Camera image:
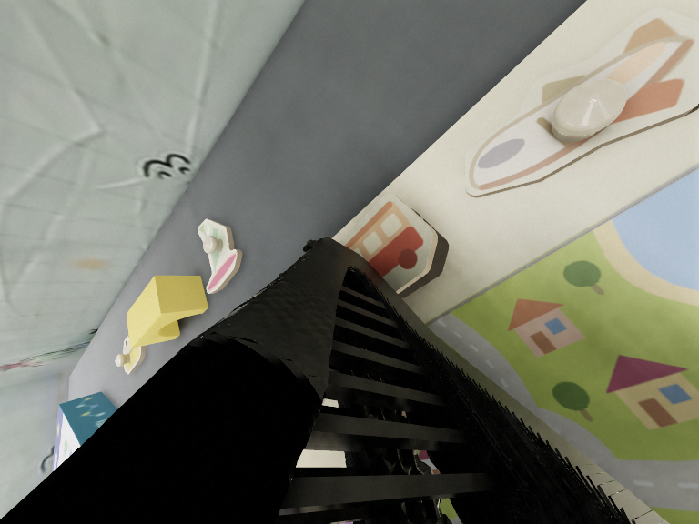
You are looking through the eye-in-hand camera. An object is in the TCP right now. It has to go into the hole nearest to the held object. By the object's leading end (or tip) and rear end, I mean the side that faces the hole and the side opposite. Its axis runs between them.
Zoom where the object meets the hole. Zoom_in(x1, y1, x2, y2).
zoom_in(290, 110, 560, 380)
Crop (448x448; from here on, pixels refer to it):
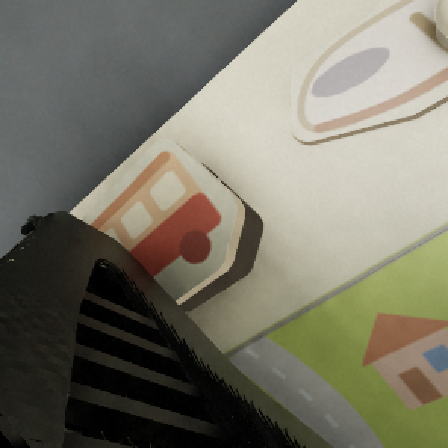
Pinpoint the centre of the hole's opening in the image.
(130, 280)
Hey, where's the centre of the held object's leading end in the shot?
(107, 279)
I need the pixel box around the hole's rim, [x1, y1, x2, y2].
[32, 162, 261, 373]
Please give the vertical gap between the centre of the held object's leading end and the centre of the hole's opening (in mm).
10.5
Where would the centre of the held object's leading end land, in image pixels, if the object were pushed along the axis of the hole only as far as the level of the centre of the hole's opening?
(128, 279)
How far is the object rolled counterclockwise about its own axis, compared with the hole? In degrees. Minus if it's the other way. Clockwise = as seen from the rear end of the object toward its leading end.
0.8
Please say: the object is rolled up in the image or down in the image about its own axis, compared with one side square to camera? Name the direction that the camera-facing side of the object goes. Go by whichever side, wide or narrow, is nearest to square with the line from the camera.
up
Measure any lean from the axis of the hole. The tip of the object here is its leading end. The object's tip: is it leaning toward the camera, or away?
toward
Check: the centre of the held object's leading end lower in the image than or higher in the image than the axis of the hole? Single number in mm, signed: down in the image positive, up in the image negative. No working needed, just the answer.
-0.2
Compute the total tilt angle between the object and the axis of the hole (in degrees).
9.3
